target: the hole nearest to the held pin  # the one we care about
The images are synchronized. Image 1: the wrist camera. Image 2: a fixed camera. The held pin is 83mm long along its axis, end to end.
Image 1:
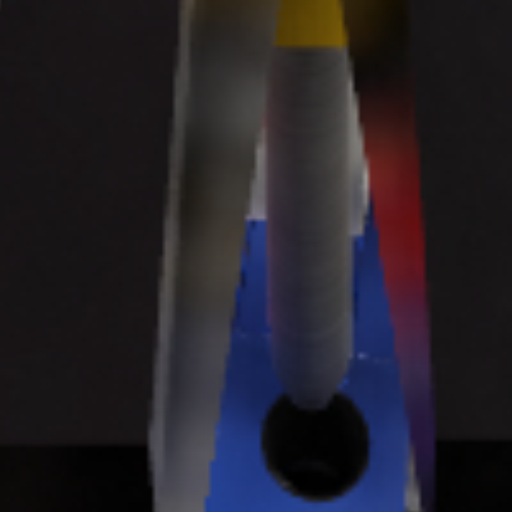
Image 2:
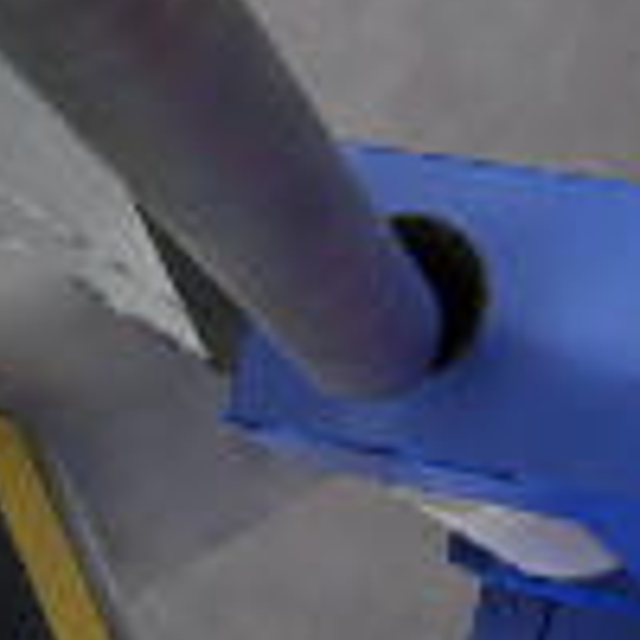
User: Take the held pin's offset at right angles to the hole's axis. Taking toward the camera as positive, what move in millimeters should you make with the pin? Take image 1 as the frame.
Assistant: 3.6 mm
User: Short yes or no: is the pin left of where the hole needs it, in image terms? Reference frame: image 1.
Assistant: Yes
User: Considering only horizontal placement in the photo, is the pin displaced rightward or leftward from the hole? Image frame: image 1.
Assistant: It's displaced leftward.
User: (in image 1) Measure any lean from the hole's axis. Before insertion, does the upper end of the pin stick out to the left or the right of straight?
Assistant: left
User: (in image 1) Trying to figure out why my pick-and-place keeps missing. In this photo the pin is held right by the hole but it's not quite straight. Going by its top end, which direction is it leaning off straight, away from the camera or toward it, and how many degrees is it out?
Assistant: Toward the camera, 2.4°
